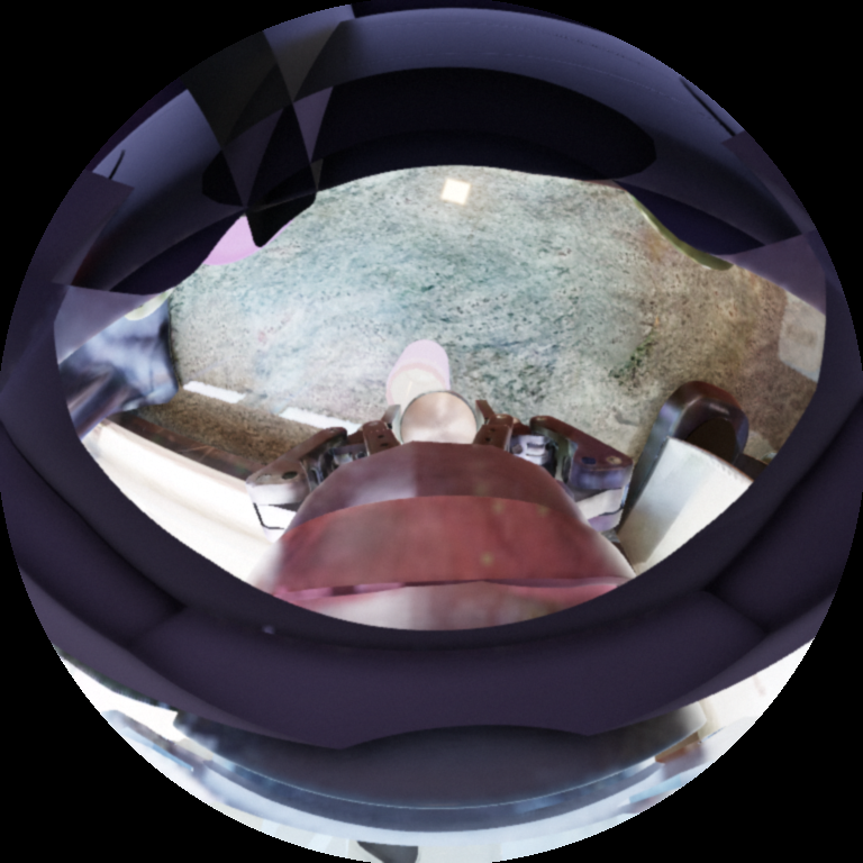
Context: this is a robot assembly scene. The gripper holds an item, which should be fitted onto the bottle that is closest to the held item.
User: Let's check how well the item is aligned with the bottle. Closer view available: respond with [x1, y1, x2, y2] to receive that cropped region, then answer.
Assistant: [310, 320, 510, 520]
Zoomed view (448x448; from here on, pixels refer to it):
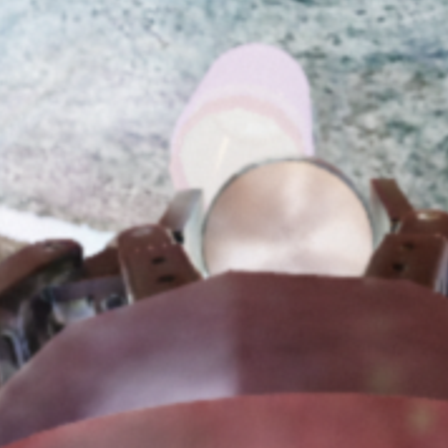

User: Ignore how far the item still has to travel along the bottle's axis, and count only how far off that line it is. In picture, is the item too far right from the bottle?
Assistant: Yes

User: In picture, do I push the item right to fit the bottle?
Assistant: No

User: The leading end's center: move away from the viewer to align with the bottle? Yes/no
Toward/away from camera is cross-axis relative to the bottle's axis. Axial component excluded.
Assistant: no

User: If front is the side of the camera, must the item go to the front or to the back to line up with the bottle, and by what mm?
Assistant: To the front, 11.8 mm.

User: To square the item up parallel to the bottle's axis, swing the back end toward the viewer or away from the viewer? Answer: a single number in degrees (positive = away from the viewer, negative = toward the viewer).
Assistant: 14

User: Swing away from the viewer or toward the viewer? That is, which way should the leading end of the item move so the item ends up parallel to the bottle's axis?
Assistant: toward

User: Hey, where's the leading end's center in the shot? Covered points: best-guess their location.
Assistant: (288, 235)

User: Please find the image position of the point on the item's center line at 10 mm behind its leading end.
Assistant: (288, 243)

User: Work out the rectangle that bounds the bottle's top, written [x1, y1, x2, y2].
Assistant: [170, 104, 305, 231]

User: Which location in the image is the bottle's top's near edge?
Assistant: (244, 104)

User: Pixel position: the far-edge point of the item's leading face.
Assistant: (277, 313)

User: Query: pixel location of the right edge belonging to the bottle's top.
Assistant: (305, 179)

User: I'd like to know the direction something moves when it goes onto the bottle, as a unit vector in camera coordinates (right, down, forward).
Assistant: [0.04, -0.45, 0.89]

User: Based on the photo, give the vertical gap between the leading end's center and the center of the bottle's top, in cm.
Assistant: 1.27

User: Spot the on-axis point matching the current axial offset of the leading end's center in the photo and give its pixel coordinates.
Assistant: (233, 187)

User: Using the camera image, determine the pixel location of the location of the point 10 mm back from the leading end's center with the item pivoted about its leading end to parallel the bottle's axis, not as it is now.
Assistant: (288, 252)

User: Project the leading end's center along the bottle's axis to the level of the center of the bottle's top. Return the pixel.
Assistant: (289, 216)

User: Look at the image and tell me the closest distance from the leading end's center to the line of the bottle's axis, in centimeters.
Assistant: 2.01
